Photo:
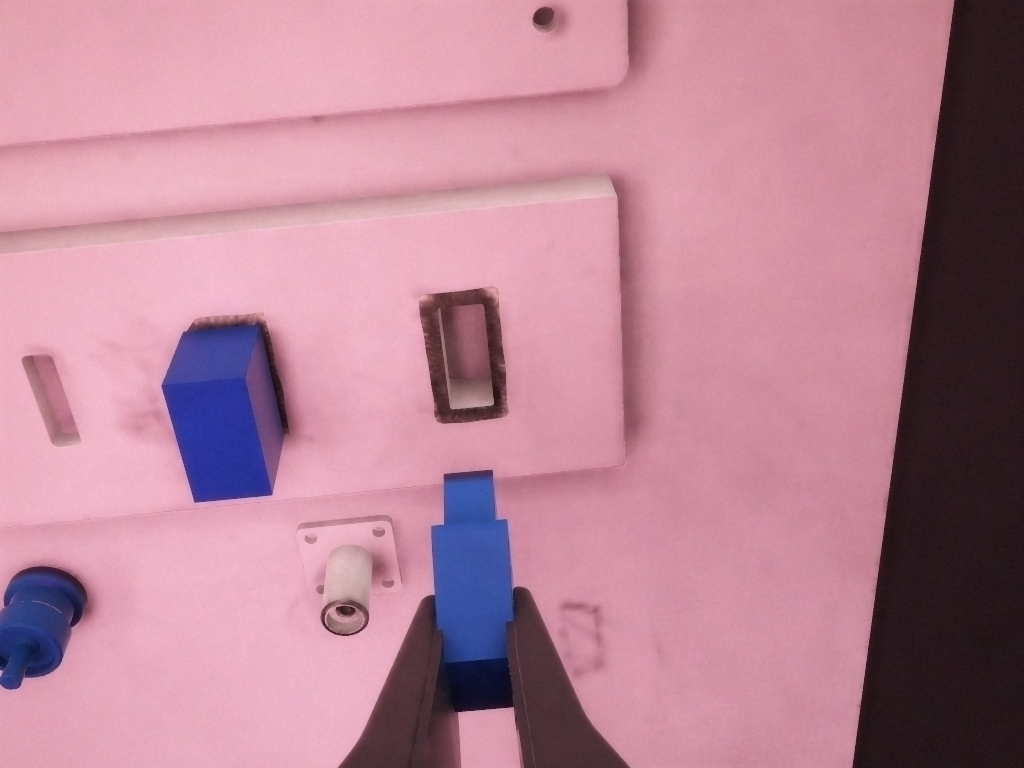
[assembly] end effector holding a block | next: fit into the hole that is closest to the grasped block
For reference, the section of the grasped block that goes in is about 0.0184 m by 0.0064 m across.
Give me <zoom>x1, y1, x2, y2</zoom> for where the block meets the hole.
<zoom>140, 198, 710, 768</zoom>
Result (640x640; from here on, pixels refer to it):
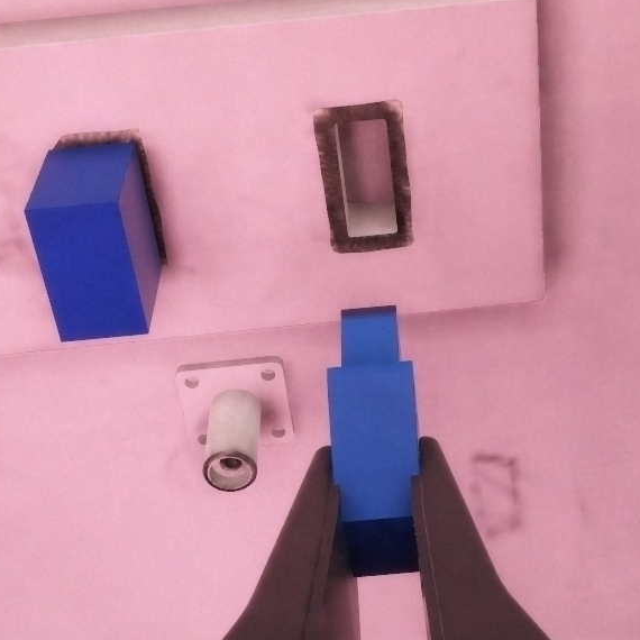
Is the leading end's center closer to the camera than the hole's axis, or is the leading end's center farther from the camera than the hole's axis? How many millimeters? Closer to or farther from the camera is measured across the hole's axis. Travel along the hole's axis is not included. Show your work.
Leading end at (375, 362), hole at (366, 181)
Gap along the axis ≈ 33.2 mm
Pushed straight in, it lands at (367, 217)
Its miss has a component of 36.0 px farther from the camera
Scale that way ≈ 6.0 px/mm
Offset = 36.0 / 6.0 = 6.0 mm
So: 6.0 mm farther
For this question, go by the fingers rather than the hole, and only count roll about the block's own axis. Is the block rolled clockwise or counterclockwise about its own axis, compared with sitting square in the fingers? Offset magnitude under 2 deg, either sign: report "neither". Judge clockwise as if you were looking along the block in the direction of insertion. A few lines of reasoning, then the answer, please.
Across its leading end, its midline runs from (348, 364) to (401, 360)
Square in the fingers, that would run from (348, 365) to (401, 359)
So it's rolled about 1° clockwise
So: neither
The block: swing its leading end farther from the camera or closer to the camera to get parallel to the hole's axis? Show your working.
If it were straight, the block would be seen about 39° from end-on
It's seen about 46° from end-on
Its tail end leans 46 - 39 = 7° farther from the camera, so its leading end points closer to the camera
So: farther
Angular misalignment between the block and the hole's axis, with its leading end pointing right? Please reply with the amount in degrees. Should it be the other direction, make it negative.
1
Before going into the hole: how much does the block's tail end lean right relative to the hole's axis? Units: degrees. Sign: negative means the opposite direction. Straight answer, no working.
-1
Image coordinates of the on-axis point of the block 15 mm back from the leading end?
(379, 460)
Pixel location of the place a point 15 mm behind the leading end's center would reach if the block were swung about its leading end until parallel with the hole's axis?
(379, 447)
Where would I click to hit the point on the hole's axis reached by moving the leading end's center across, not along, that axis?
(374, 322)
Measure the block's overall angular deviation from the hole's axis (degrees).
7
